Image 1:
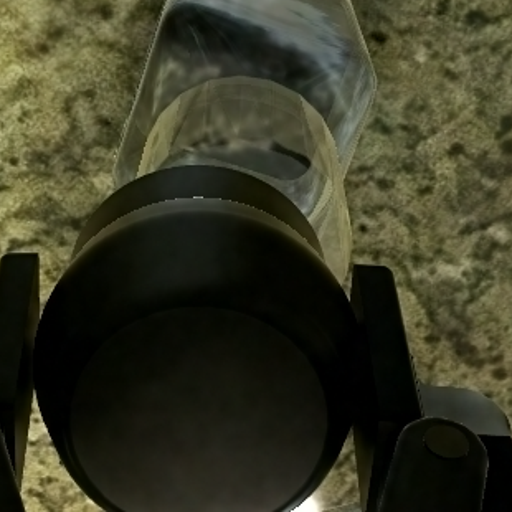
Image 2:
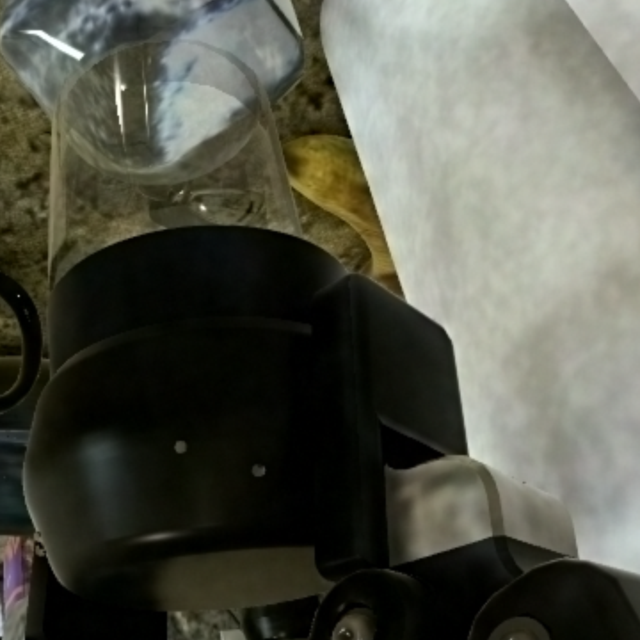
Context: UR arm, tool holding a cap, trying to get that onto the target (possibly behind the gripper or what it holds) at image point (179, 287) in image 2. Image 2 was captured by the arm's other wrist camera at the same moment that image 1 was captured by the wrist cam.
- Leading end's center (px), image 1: (197, 284)
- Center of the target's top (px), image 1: (237, 247)
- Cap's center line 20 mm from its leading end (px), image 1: (198, 341)
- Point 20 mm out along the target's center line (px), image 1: (235, 298)
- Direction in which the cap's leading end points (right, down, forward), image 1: [0.00, -0.27, 0.96]
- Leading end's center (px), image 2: (201, 316)
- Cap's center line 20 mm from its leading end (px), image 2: (213, 434)
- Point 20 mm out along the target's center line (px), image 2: (192, 390)
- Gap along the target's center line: 10.8 mm
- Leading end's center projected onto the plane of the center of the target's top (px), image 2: (194, 261)
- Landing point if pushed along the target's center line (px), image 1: (200, 257)

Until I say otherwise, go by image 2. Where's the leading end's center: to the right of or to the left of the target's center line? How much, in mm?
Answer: 3.0 mm right

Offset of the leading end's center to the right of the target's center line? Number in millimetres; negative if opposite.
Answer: 3.0

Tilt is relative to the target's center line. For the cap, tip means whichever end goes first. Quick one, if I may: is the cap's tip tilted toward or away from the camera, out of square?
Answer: Toward

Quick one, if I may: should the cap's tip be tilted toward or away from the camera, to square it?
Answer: Away

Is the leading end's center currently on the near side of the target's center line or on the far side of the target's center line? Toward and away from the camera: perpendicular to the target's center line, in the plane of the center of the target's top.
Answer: Near side
